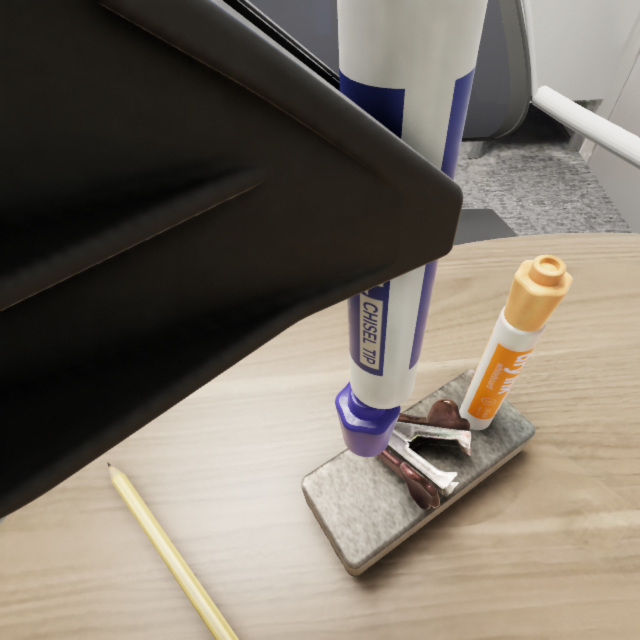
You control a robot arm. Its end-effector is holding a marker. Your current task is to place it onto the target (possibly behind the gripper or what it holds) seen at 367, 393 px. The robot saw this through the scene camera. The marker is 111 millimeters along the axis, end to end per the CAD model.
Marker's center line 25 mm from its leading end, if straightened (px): (386, 325)
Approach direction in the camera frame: [0.07, 0.63, 0.78]
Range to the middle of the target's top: 12.2 cm
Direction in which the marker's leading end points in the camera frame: [0.07, 0.64, 0.77]
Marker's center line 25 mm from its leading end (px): (386, 324)
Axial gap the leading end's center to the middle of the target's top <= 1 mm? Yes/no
No
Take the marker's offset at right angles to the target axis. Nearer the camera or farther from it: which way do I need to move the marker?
Nearer the camera.
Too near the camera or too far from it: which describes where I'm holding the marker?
Too far from it.
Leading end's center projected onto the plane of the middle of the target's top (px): (381, 389)
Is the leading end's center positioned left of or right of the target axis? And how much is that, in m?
0.0036 m right
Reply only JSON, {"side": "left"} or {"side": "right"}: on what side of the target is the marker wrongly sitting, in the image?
{"side": "right"}
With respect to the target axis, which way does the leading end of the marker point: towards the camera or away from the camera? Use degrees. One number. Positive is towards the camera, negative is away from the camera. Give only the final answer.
0.9
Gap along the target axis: 0.0047 m
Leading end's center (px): (381, 380)
